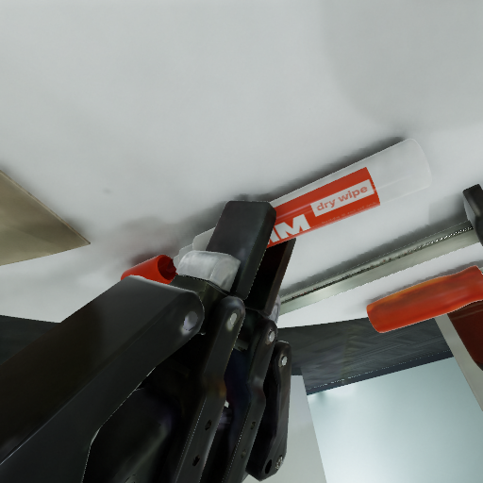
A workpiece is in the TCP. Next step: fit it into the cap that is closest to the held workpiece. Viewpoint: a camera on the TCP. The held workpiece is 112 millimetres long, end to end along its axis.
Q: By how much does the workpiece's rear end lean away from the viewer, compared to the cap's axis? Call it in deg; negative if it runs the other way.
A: 5
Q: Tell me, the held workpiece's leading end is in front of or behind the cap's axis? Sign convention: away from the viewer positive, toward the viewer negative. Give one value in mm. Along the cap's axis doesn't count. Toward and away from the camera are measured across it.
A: -0.1
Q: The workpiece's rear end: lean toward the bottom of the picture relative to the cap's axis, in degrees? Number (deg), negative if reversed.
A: 5
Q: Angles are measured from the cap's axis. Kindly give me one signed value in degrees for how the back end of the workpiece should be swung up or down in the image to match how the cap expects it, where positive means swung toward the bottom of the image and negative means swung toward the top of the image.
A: -5°
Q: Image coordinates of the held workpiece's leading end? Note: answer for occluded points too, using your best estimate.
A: (168, 268)
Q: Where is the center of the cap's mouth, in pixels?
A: (167, 268)
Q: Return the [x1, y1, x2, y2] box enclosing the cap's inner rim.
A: [157, 256, 176, 280]
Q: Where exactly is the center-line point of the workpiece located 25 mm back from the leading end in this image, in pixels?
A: (212, 250)
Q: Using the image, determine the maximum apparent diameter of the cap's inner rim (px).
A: 25
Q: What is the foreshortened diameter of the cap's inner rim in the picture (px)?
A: 17
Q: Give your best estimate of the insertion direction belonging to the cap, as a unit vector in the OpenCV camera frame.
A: [-0.80, 0.41, 0.43]
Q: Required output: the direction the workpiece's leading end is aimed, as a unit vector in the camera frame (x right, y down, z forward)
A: [-0.87, 0.36, 0.34]
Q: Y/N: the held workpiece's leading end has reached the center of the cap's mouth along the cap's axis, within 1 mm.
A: Yes
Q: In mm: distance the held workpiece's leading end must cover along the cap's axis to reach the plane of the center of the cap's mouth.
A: 0.4 mm
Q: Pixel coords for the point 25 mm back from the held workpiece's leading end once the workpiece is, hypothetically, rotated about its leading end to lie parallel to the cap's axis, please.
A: (207, 247)
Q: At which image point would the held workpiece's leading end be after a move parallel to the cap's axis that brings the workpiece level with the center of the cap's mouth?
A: (167, 269)
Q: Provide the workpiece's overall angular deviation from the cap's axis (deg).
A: 7
